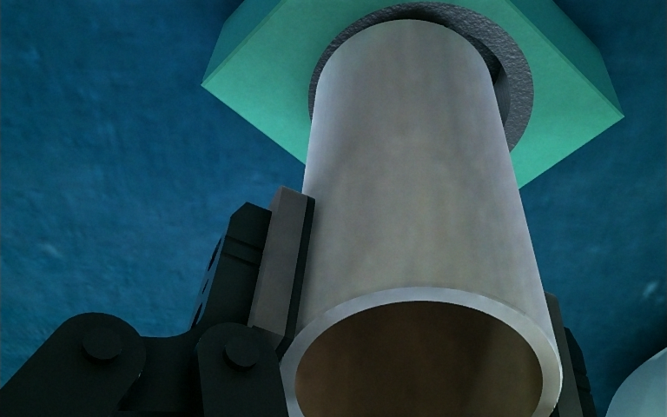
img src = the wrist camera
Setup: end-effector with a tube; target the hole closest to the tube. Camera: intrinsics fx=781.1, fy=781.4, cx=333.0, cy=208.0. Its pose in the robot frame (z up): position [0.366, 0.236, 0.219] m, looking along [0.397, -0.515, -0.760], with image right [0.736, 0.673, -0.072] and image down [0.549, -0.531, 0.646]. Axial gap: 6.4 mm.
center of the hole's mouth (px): x=419, y=105
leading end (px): x=403, y=103
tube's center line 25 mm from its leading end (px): x=405, y=154
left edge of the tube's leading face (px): x=315, y=106
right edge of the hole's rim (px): x=510, y=103
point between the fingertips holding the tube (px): x=398, y=286
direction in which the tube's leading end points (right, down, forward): [0.05, -0.59, 0.80]
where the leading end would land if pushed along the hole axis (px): x=403, y=90
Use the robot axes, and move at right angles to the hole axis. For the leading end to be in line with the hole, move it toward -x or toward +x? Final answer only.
+x
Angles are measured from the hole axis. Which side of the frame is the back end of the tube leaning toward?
Right
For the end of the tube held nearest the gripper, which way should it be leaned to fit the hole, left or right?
left
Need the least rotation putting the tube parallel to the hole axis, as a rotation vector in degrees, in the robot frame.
[4, 2, 0]
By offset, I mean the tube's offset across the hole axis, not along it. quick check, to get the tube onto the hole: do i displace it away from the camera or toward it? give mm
away from the camera, 5.0 mm
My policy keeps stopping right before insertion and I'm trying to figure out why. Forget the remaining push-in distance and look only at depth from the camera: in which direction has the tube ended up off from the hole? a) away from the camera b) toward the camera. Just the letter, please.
b
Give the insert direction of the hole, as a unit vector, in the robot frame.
[0.00, 0.00, -1.00]
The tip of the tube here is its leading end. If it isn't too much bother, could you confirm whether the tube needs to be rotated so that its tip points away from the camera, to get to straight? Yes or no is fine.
No
